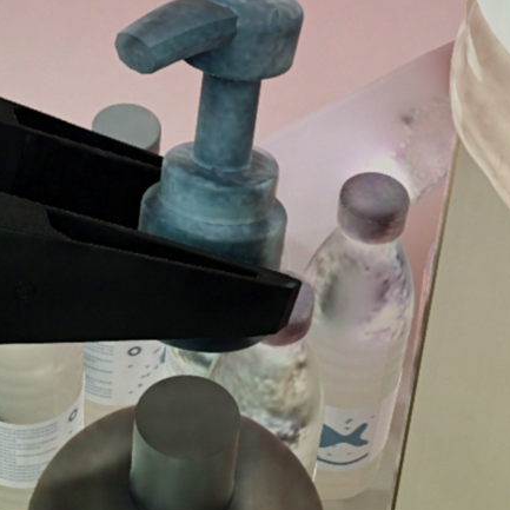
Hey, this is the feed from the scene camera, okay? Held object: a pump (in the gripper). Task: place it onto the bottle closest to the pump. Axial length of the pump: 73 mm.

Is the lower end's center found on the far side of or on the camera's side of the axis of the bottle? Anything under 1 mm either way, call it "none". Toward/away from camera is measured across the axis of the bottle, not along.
camera's side

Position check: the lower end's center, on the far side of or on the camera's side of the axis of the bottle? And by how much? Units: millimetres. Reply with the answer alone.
camera's side, 3.5 mm

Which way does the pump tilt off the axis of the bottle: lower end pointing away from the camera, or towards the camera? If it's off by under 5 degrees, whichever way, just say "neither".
towards

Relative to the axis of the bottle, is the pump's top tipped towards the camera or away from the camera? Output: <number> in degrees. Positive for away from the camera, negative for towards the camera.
22

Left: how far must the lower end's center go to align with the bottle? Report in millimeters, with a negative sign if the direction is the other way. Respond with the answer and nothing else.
0.7
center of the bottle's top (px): (187, 416)
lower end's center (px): (200, 318)
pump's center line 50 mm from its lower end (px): (229, 95)
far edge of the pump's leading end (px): (202, 285)
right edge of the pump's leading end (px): (271, 327)
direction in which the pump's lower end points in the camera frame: [-0.14, 0.88, 0.45]
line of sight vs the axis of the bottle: 37 degrees
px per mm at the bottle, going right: 4.5

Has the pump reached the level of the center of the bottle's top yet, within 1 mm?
no
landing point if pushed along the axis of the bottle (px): (189, 429)
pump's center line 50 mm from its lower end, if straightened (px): (216, 149)
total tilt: 22 degrees
